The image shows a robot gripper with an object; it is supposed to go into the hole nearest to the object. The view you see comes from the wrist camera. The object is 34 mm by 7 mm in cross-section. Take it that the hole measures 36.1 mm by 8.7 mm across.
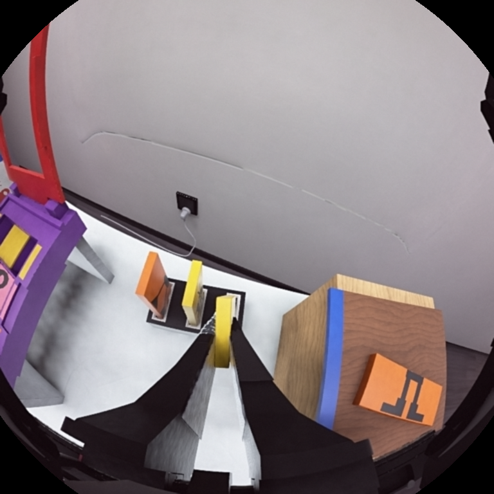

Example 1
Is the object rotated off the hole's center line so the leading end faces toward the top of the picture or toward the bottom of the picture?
Up
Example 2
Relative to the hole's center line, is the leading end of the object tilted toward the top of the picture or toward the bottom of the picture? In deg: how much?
Up, 19.6 degrees
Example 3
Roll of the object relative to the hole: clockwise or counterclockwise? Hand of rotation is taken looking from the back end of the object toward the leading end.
Counterclockwise
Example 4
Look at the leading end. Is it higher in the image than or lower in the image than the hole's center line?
Lower
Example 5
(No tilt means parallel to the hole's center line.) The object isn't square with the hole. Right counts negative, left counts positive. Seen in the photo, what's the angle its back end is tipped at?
7.6°
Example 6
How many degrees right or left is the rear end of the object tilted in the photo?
7.6° left.
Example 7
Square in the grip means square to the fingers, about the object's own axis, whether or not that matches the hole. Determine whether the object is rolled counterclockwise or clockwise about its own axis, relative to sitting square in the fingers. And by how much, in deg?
Clockwise, 1.6 degrees
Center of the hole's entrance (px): (231, 313)
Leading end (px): (231, 313)
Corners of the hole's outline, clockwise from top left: (228, 294), (238, 296), (234, 333), (223, 331)
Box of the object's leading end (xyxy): [226, 294, 235, 332]
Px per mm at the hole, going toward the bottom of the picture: 1.0
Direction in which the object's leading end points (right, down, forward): [-0.03, 0.22, 0.98]
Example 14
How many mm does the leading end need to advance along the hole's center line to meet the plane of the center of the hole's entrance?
Unclear when looking along the axis: about 3 to 24 mm. A look from the side would settle it.
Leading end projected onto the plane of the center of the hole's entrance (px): (229, 317)
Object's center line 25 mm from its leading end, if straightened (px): (234, 306)
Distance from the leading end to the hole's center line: 4 mm
